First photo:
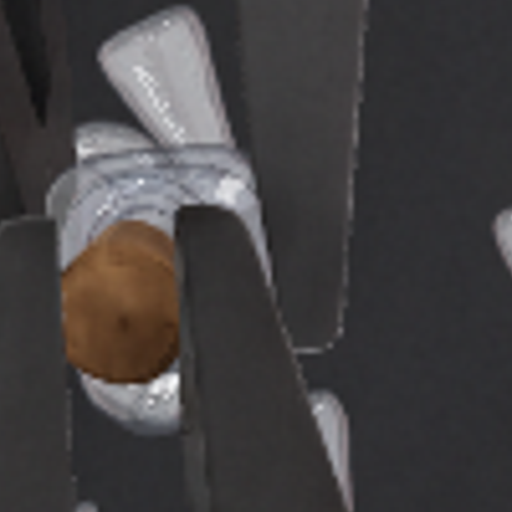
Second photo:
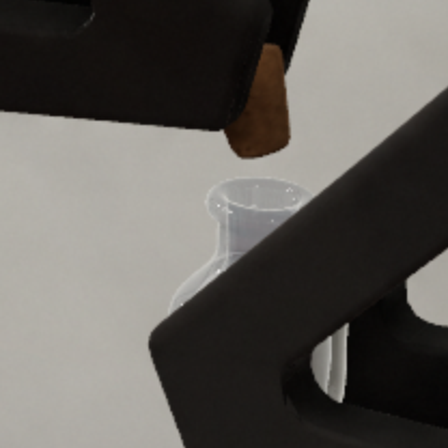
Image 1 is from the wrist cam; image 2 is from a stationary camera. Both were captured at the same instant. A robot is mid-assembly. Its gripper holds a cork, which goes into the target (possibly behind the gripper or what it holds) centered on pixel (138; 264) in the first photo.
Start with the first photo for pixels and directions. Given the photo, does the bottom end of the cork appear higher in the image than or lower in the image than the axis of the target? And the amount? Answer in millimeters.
0.3 mm higher

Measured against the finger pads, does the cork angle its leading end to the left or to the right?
Right

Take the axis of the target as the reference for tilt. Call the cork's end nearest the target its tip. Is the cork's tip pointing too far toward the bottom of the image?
No

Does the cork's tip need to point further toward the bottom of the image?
Yes
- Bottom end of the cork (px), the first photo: [137, 259]
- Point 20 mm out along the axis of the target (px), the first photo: [85, 263]
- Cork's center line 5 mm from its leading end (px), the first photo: [126, 291]
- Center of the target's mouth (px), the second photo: [262, 194]
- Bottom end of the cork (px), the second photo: [264, 153]
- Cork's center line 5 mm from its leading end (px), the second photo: [250, 101]
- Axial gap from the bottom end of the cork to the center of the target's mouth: 4.3 mm
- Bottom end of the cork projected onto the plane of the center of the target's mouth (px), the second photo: [261, 197]
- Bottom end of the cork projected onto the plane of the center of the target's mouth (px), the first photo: [147, 259]
